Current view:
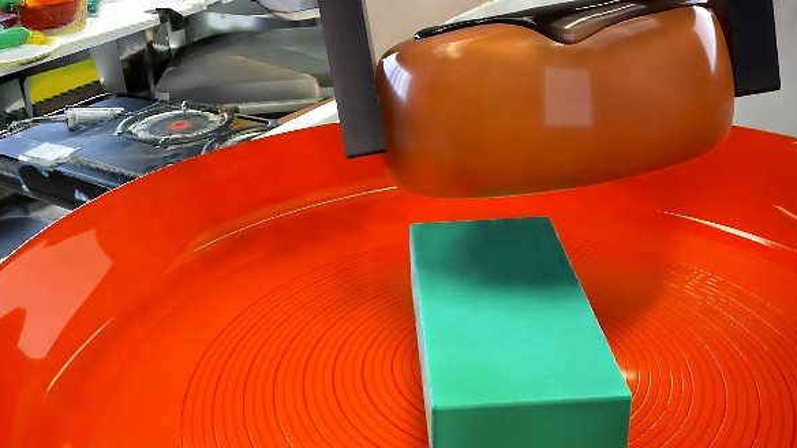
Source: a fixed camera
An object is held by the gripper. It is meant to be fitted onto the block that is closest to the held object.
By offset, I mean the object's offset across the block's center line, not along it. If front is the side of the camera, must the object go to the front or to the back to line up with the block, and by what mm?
To the front, 19.5 mm.
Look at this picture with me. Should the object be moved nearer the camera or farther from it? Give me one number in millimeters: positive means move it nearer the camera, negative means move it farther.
+19.5 mm
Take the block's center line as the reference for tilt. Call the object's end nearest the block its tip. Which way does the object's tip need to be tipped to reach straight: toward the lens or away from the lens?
Away from the lens, by 12.8°.
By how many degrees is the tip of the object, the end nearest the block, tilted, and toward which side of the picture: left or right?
8.4° to the right
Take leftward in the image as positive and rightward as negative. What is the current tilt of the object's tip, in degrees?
-8.4°
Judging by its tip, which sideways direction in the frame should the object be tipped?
Left
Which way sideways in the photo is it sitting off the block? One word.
right
